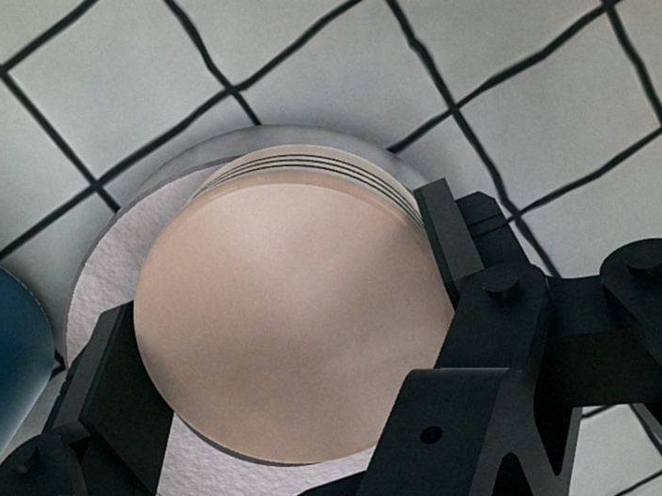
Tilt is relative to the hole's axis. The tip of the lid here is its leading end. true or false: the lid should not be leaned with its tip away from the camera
true

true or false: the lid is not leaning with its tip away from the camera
false

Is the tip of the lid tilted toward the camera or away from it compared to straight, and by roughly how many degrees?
Away from the camera, 2.7°

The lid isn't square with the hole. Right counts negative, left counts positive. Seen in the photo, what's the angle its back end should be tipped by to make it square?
-2.9°

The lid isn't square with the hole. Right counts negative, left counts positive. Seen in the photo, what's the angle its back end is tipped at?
2.9°

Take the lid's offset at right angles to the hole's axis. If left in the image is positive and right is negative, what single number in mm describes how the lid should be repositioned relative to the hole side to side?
+2.9 mm

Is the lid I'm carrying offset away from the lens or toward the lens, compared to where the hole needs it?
It's offset toward the lens.

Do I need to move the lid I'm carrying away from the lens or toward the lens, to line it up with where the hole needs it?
I need to move it away from the lens.

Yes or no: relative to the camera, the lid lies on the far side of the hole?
No
